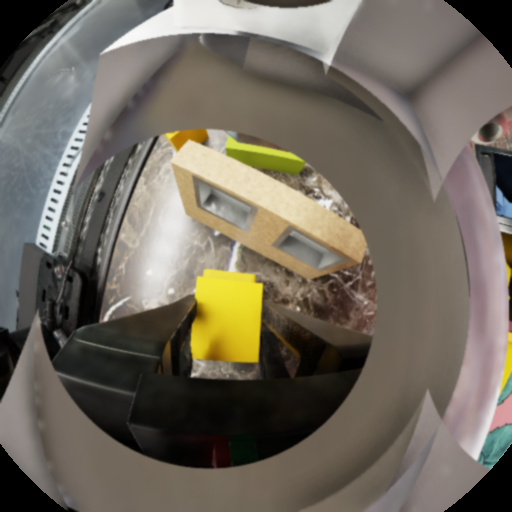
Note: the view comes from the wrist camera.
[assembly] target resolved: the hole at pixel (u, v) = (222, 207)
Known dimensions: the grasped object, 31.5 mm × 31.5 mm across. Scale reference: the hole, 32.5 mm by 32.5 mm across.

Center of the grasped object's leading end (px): (228, 277)
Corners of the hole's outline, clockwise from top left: (198, 181), (251, 207), (243, 228), (201, 206)
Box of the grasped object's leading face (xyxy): [203, 268, 257, 283]
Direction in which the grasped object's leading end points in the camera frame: [0.06, -0.95, 0.32]
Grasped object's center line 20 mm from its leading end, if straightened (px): (211, 309)
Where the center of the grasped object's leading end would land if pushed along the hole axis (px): (256, 223)
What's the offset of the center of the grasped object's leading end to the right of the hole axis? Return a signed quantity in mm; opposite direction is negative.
+22
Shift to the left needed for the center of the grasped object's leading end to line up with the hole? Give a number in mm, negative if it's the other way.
+22
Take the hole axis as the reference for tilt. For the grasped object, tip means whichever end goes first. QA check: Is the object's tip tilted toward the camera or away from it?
The tip is tilted 8° away from the camera.
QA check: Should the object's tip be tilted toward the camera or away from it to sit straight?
The tip should be tilted 8° toward the camera.
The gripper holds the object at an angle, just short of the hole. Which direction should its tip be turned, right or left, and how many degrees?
Right, 21 degrees
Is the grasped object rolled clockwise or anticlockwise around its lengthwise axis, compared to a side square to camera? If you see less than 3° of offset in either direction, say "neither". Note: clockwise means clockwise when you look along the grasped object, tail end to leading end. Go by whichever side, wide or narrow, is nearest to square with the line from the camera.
Clockwise
